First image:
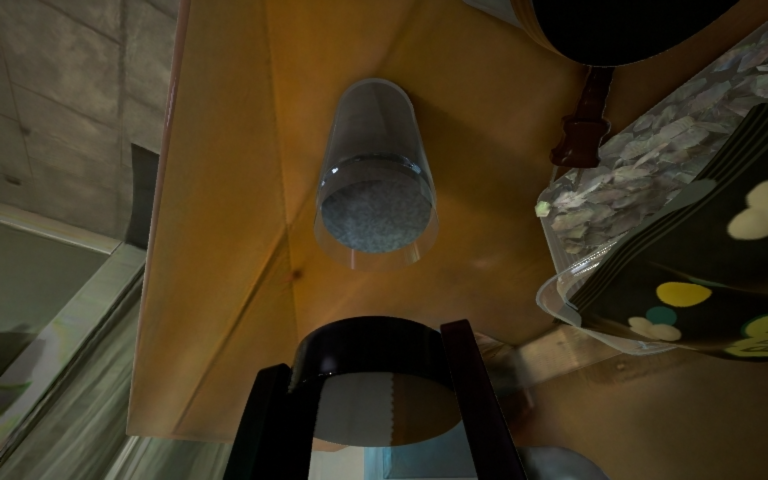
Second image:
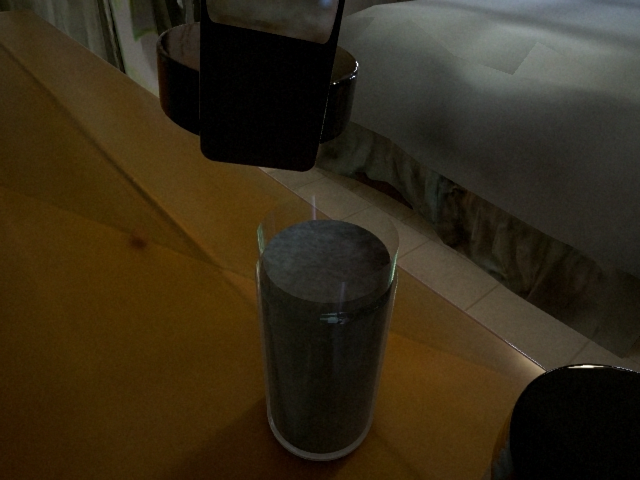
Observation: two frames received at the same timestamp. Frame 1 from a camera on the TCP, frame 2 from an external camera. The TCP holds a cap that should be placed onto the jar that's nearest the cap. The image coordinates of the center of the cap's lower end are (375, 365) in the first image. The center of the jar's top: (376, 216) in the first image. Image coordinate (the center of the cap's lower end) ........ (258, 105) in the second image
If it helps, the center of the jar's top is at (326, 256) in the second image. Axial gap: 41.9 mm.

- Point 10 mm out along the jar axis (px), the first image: (376, 236)
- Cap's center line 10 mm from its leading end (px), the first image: (375, 403)
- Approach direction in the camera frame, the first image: [-0.03, -0.70, 0.71]
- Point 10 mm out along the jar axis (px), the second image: (328, 228)
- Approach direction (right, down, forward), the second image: [-0.02, 0.78, 0.62]
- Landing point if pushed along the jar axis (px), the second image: (267, 241)
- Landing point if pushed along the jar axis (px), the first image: (374, 254)

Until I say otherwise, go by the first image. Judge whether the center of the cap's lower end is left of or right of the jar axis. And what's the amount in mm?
Left, 0.8 mm

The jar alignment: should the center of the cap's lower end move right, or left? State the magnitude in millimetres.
Right, 0.8 mm

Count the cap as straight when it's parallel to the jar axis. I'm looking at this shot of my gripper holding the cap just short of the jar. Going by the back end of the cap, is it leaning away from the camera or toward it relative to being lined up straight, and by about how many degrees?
Toward the camera, 7°

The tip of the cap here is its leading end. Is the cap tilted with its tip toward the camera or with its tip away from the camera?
It's tilted 7° with its tip away from the camera.

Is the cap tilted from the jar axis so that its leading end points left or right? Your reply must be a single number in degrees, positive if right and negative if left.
1

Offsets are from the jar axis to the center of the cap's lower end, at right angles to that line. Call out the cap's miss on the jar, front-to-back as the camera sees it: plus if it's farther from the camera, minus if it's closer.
+18.9 mm

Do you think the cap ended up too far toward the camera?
No
